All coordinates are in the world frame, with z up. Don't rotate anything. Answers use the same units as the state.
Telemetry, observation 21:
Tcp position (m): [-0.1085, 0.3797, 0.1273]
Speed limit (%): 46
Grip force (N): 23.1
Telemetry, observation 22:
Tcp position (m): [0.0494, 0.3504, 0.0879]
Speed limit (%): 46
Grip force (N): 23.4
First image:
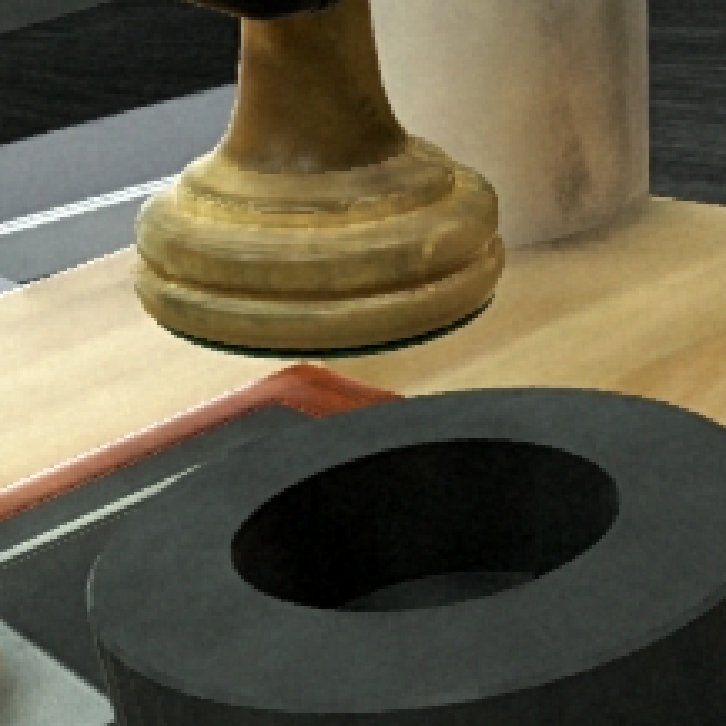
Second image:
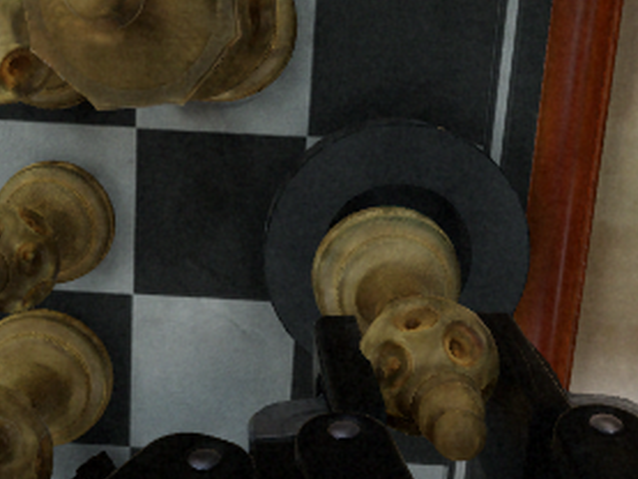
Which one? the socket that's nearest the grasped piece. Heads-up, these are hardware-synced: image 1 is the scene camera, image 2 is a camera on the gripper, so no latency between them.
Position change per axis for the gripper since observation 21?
[0.1579, -0.0293, -0.0394]

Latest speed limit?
46%

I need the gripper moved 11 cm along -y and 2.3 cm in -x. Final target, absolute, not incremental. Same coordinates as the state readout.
[0.0264, 0.2404, 0.0879]
